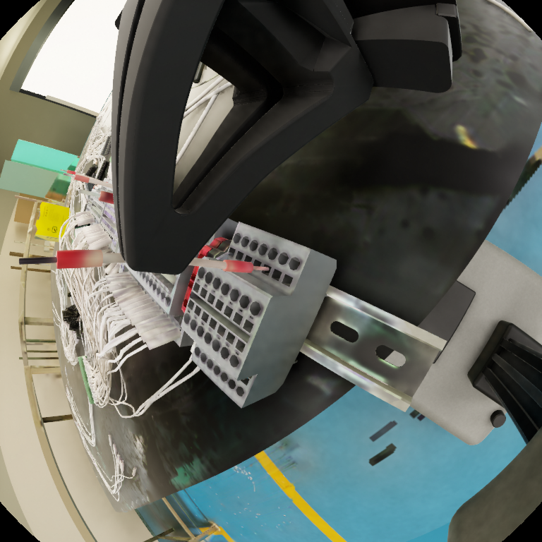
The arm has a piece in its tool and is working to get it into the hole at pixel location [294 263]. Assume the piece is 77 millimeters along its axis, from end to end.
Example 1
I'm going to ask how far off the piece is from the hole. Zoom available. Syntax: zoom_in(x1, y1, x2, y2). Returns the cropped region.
zoom_in(200, 200, 320, 320)
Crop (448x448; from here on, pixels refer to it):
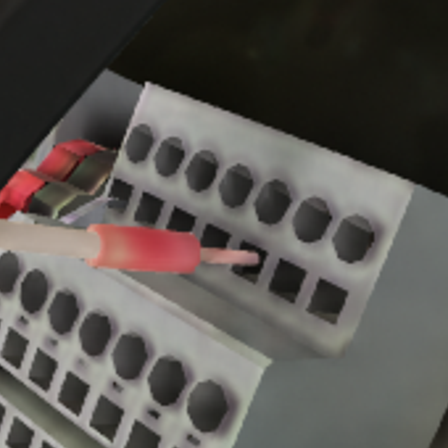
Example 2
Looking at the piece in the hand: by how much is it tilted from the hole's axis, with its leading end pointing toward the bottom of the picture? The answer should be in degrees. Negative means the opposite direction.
-5.2
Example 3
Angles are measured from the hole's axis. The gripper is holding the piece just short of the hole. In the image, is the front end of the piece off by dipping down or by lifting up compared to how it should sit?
up
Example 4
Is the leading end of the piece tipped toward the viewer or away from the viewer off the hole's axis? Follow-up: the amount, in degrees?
toward, 1.4°
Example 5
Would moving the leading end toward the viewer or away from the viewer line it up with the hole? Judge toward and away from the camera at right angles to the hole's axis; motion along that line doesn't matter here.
toward
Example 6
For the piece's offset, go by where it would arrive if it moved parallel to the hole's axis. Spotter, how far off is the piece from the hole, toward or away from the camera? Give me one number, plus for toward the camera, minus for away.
-9.6 mm
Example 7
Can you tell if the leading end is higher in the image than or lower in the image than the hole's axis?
lower
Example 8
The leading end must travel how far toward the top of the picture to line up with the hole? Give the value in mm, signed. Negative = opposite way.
3.8
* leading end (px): [254, 258]
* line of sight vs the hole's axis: 29.6°
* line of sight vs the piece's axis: 37.3°
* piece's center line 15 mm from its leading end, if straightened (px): [153, 240]
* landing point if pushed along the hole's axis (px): [263, 260]
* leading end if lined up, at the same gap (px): [345, 236]
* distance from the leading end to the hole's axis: 10.3 mm
